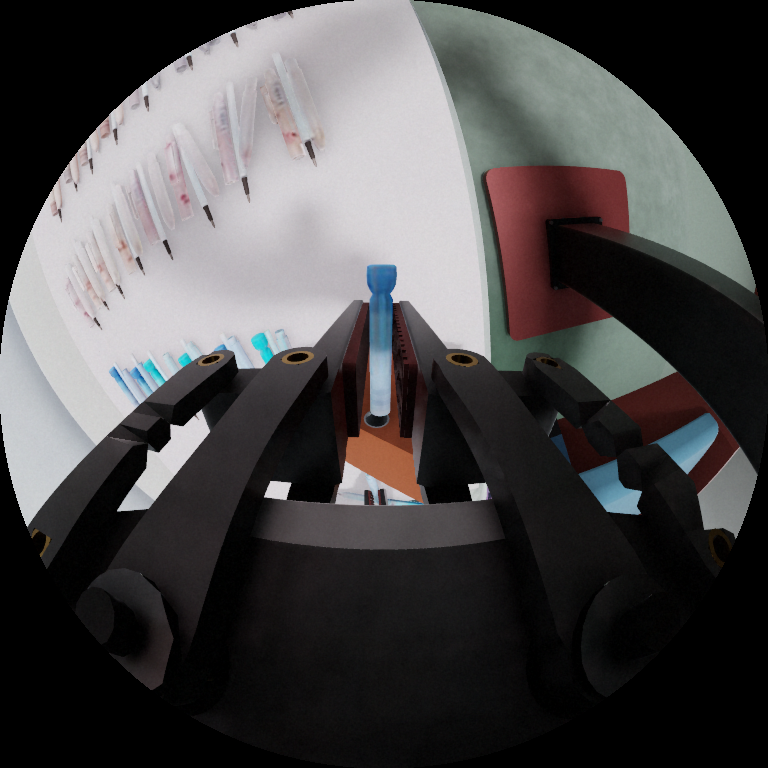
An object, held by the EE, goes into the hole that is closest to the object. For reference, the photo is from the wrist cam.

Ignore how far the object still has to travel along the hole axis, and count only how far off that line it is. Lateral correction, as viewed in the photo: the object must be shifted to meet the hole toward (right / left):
Left

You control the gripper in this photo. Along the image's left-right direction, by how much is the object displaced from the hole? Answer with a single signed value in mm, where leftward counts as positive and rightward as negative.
-2 mm

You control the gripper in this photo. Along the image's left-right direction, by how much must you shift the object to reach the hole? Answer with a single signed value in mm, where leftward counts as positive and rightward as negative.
+2 mm

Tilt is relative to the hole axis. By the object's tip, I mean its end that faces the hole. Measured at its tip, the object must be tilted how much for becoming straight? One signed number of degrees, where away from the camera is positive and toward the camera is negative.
+12°

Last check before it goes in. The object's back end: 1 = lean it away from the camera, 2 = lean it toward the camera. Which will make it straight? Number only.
2

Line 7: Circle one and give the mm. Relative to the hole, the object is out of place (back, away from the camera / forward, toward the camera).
Back, away from the camera, 4 mm

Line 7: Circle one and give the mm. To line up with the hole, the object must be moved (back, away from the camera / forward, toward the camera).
Forward, toward the camera, 4 mm
